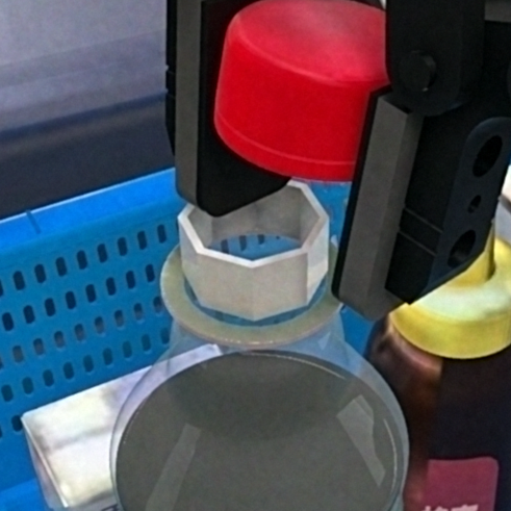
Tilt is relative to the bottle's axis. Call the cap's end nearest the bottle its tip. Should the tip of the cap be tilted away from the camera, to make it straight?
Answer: Yes

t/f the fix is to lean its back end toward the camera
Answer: true

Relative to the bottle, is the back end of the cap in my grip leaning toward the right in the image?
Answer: Yes

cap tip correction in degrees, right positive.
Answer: 6

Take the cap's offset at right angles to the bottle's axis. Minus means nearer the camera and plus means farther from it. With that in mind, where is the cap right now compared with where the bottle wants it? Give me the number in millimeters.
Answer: -9.1 mm

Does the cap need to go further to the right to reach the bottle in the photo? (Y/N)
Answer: N

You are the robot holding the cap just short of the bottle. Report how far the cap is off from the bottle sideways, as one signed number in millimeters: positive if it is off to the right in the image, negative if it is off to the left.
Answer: +10.2 mm
